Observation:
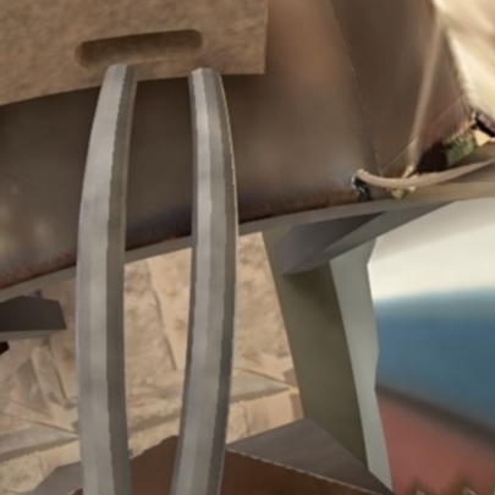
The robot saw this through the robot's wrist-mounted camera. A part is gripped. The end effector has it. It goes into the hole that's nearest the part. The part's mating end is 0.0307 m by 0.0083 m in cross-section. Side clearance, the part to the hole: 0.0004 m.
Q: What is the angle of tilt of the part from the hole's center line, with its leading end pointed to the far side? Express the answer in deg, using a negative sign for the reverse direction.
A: -15
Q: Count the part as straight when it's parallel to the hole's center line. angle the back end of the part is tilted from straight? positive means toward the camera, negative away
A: -15°
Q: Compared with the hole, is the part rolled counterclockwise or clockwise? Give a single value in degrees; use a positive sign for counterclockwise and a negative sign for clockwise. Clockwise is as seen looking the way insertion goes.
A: -8
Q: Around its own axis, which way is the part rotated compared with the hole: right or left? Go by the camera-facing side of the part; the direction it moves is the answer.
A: right
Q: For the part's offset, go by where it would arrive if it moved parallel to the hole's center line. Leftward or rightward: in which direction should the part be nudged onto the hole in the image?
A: Leftward
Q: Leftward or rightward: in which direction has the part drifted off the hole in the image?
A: Rightward
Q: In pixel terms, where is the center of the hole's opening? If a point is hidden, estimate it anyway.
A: (140, 48)
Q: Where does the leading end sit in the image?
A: (163, 73)
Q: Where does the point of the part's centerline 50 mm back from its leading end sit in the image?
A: (157, 269)
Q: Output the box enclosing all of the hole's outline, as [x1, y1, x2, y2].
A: [74, 29, 207, 69]
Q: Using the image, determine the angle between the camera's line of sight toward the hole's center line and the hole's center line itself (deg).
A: 33 degrees
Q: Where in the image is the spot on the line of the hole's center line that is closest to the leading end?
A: (141, 73)
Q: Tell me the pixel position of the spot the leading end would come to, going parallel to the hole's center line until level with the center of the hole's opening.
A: (161, 47)
